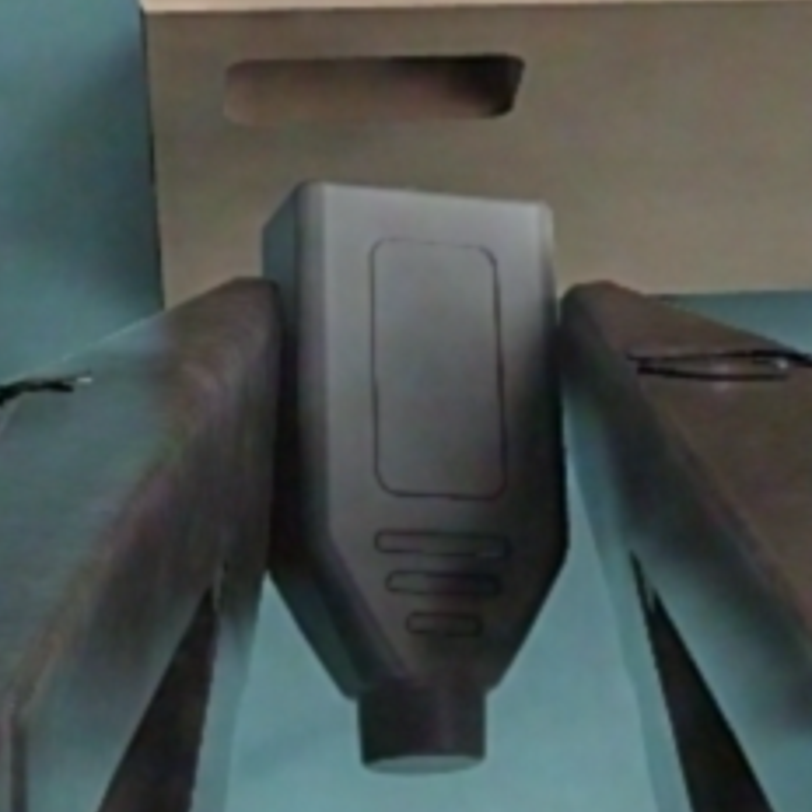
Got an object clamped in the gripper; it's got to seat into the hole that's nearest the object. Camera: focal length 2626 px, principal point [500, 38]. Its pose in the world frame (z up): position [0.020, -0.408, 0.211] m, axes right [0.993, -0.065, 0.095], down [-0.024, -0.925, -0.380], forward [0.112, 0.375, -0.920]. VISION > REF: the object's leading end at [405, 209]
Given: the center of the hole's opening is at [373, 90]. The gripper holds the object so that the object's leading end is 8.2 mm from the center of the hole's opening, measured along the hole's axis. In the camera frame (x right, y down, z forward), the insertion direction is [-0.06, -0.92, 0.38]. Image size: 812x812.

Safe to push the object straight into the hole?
Not yet. Swing the object's rear end 3° away from the camera, pivoting on its leading end. Twist it 15° counterclockwise, as seen from its rear end. Shift the object 1.7 mm left. Then guide it straight in.

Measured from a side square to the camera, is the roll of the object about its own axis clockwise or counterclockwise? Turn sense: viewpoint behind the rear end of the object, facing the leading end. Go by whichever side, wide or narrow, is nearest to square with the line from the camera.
clockwise

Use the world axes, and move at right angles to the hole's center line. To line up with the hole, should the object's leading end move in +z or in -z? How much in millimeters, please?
+z, 0.4 mm

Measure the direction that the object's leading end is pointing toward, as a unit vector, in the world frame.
[0.02, 1.00, -0.04]

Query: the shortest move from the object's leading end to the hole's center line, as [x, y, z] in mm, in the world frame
[-1.7, 0.0, 0.4]

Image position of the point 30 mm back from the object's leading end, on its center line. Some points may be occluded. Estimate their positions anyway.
[420, 678]

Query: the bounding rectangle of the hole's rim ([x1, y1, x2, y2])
[225, 53, 528, 125]

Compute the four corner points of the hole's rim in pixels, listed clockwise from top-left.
[225, 60], [528, 53], [509, 118], [225, 125]

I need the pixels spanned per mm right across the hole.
15.3

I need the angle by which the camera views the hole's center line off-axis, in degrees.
69°

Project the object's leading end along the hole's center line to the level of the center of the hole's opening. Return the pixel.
[399, 91]

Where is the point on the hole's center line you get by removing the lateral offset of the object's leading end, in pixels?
[378, 208]

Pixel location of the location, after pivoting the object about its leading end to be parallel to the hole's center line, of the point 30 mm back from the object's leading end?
[431, 682]
